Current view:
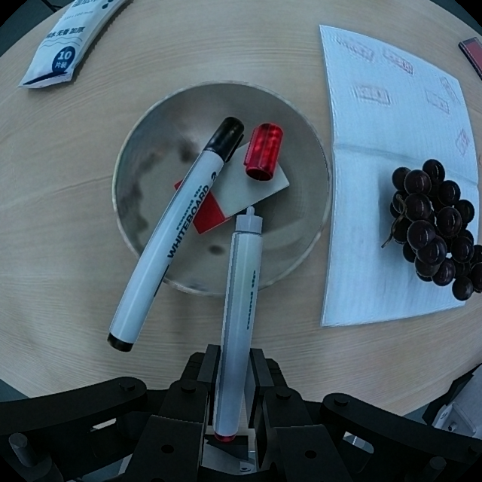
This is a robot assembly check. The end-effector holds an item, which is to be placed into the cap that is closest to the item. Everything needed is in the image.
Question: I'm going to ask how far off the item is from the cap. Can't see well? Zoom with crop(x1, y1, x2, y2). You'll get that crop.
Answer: crop(170, 100, 380, 310)
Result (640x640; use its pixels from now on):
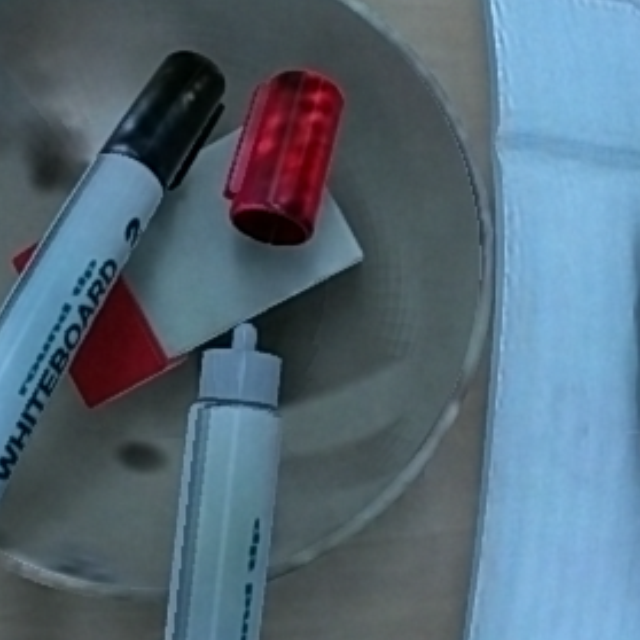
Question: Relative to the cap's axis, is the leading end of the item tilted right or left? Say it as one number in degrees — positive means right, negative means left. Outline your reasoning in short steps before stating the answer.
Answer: Leading end at (246, 322)
30 mm back along its center line: (224, 527)
If it were straight, that would be at (192, 522)
The difference has a component of 31.6 px right
At about 7.02 px/mm, that's 31.6 / 7.02 = 4.5 mm
Its back end leans asin(4.5 / 30) = 9° that way, so its leading end points left
So: -9
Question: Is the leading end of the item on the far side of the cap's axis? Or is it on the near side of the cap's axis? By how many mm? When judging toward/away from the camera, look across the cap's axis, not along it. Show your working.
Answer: Leading end at (246, 322), cap at (269, 228)
Gap along the axis ≈ 20.5 mm
Pushed straight in, it lands at (277, 202)
Its miss has a component of 27.2 px to the near side
Scale that way ≈ 2.65 px/mm
Offset = 27.2 / 2.65 = 10.3 mm
So: near side, 10.3 mm
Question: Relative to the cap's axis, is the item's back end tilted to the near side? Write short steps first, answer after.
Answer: If it were straight, the item would be seen about 73° from end-on
It's seen about 78° from end-on
Its back end leans 78 - 73 = 5° to the far side, so its leading end points to the near side
So: no
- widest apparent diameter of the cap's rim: 74 px
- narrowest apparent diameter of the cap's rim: 31 px
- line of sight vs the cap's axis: 65°
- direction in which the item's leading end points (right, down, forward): [0.11, -0.99, 0.05]
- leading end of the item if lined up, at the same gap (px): (240, 340)
